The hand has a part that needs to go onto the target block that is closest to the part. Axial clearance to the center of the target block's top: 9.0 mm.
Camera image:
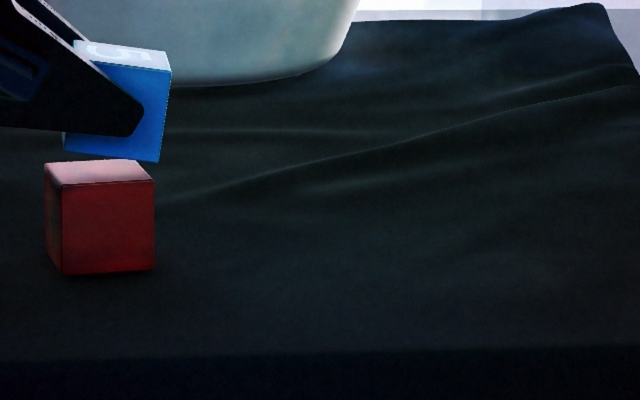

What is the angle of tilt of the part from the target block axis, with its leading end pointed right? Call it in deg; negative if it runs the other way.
-8

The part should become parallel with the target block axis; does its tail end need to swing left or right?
left

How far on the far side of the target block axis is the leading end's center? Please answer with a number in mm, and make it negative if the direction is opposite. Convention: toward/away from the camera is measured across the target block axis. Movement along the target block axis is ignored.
-3.4

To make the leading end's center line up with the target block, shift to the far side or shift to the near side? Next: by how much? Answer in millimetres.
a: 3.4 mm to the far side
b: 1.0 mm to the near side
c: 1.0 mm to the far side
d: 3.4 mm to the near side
a

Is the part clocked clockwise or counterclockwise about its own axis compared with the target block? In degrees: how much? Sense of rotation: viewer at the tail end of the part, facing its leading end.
clockwise, 9°
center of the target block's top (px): [98, 170]
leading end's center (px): [108, 146]
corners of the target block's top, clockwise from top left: [43, 161], [134, 157], [155, 180], [60, 185]
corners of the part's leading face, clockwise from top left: [60, 128], [152, 140], [158, 163], [63, 152]
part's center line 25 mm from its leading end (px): [119, 69]
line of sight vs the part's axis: 76°
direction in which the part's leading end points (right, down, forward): [-0.16, 0.95, 0.25]
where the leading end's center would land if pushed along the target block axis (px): [108, 173]
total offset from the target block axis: 4.8 mm
